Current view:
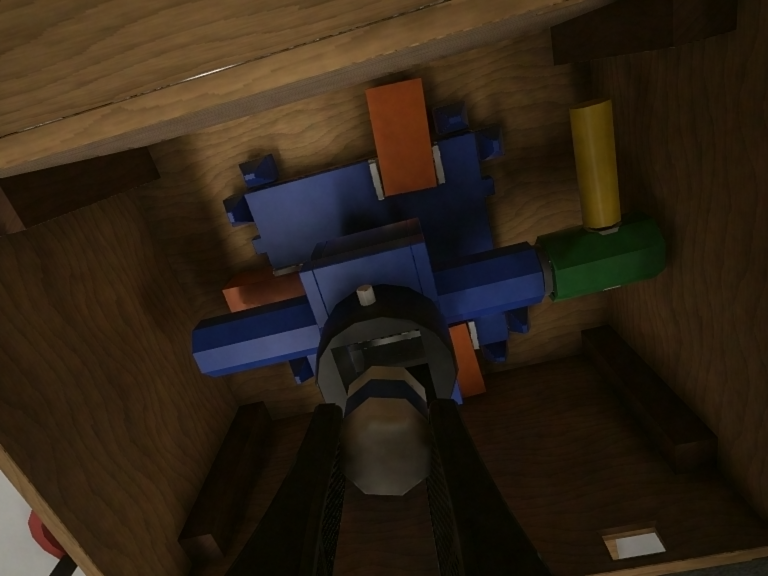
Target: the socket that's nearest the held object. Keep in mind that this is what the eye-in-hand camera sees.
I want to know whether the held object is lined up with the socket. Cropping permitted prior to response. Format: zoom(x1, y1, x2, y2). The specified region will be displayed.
zoom(240, 270, 510, 540)
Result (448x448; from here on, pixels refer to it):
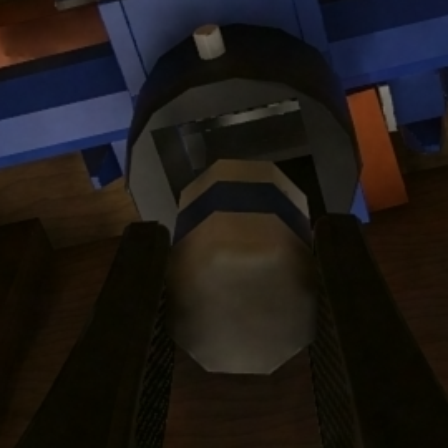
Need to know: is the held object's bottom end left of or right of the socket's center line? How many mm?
left, 0.1 mm
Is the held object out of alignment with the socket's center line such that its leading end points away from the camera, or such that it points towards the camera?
away
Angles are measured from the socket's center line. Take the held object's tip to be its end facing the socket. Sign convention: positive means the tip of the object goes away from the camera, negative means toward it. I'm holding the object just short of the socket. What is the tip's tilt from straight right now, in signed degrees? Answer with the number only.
8
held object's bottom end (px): (242, 211)
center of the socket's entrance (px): (243, 180)
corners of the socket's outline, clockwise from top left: (149, 130), (297, 96), (331, 226), (194, 255)
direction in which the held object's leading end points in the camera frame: [0.01, -0.27, 0.96]
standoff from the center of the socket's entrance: 9.0 mm
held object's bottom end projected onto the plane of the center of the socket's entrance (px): (242, 181)
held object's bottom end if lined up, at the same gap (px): (243, 209)
